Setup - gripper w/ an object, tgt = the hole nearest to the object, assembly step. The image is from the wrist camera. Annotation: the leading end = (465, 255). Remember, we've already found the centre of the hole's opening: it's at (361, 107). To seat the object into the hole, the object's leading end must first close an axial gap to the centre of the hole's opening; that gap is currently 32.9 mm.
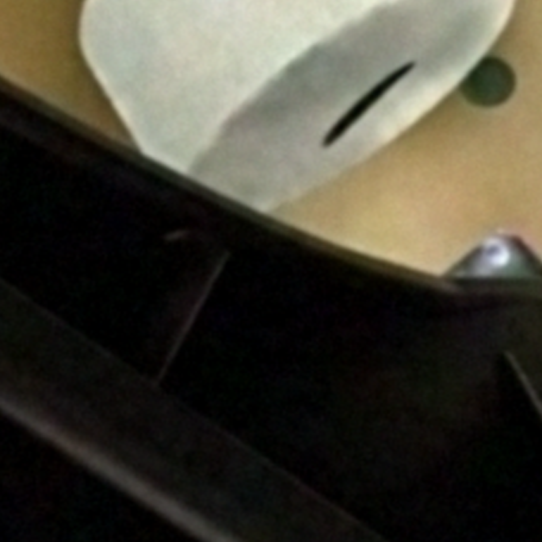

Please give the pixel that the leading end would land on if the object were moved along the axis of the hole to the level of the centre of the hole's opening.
(355, 104)

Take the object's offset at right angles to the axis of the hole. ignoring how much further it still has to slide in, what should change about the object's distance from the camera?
make it farther

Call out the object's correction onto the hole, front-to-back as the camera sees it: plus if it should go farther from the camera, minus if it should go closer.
+3.7 mm
